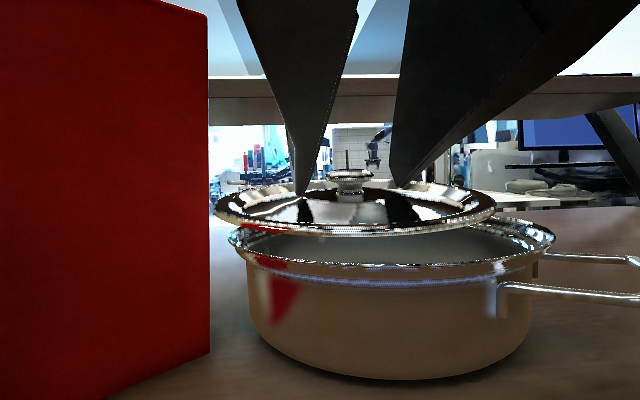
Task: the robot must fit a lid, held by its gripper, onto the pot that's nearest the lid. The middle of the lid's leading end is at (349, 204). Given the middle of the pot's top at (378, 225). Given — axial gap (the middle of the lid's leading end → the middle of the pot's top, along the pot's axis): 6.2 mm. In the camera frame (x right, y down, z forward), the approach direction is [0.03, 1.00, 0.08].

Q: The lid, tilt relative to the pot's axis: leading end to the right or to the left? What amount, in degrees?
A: 1° left
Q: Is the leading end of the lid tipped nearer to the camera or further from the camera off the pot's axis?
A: further
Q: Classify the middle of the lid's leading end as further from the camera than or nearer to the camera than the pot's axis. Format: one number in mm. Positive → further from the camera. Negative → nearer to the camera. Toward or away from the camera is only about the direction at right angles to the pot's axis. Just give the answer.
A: 11.6
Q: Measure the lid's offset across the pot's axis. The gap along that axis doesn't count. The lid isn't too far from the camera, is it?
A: Yes, it is.
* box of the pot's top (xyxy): [227, 208, 555, 265]
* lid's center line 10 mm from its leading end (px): (349, 178)
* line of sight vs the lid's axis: 79°
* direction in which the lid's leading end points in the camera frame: [0.02, 0.98, 0.18]
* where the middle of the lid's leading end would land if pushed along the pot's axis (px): (350, 220)
